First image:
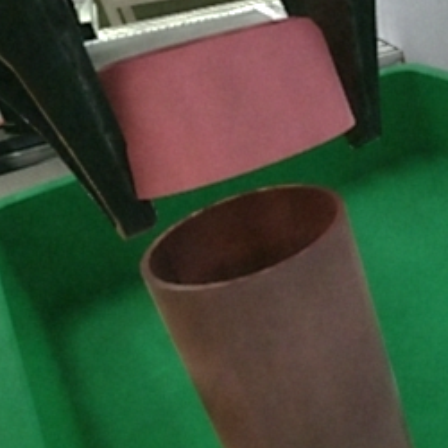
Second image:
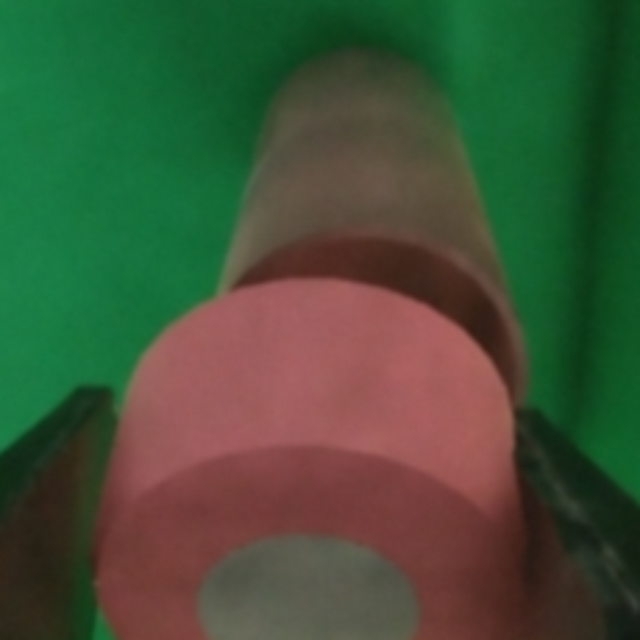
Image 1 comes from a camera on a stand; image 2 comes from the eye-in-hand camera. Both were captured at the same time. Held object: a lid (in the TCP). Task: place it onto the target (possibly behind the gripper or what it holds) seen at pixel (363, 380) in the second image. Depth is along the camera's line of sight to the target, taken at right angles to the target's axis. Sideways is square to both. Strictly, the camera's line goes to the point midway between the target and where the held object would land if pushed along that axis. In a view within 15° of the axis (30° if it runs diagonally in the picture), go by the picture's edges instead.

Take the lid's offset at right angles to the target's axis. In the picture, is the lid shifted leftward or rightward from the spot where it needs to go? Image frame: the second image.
It's shifted leftward.

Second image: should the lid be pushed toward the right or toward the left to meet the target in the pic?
toward the right

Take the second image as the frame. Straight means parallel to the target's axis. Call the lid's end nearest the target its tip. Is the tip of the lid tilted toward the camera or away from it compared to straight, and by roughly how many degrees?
Toward the camera, 14°

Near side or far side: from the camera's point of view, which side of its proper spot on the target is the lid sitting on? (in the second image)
Near side
